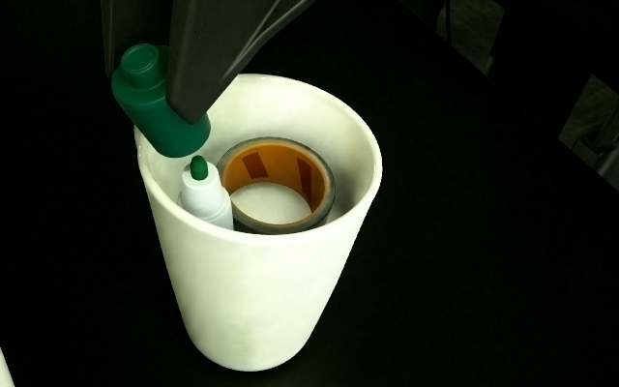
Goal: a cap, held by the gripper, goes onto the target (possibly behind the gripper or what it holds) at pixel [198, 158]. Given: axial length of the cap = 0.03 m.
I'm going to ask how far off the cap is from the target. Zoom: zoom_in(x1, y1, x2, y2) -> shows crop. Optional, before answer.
zoom_in(90, 20, 270, 200)
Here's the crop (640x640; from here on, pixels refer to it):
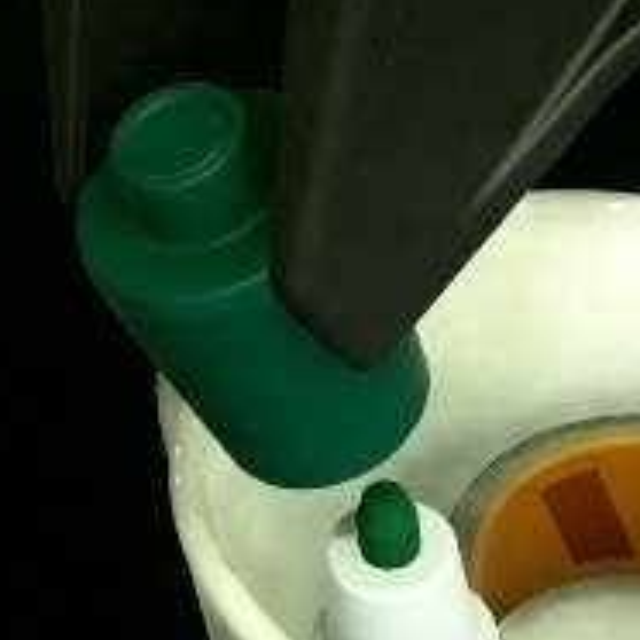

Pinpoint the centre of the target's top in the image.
(384, 491)

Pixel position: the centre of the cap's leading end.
(326, 400)

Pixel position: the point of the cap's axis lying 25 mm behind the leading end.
(202, 190)

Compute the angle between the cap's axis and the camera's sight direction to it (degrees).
41 degrees

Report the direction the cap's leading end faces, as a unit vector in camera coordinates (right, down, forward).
[0.16, 0.49, 0.86]

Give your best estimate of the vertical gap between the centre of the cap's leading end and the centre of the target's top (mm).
10.6 mm

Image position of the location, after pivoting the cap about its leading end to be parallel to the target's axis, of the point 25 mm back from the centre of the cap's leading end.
(313, 133)

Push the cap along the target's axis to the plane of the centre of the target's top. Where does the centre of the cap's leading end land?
(330, 497)

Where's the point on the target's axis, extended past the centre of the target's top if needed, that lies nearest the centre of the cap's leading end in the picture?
(382, 395)

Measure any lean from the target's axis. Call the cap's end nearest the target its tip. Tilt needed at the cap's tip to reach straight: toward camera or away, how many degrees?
Toward, 11°

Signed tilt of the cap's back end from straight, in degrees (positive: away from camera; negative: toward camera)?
-11°

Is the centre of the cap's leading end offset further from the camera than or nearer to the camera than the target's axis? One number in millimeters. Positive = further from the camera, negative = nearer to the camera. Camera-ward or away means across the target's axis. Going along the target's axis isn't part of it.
-0.5

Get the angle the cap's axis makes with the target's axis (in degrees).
20 degrees
